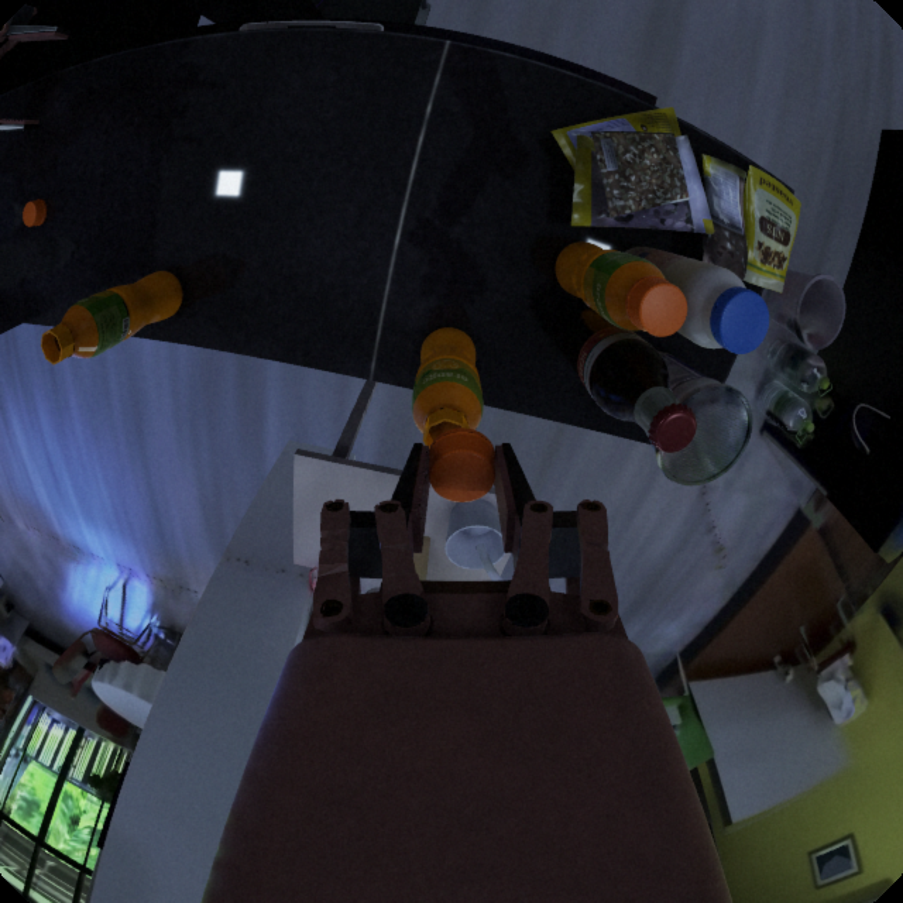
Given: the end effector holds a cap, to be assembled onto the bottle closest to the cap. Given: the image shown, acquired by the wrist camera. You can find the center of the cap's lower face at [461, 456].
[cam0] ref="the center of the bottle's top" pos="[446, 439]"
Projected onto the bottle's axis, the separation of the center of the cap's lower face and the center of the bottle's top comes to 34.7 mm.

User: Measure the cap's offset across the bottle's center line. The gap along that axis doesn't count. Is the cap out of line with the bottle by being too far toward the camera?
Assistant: Yes
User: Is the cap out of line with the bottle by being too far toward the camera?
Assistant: Yes
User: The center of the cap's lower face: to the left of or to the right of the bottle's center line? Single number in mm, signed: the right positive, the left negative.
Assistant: 8
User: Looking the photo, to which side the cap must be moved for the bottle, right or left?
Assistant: Left
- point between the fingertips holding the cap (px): [462, 464]
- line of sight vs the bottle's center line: 30°
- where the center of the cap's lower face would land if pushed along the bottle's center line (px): [460, 422]
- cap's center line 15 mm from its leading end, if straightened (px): [462, 474]
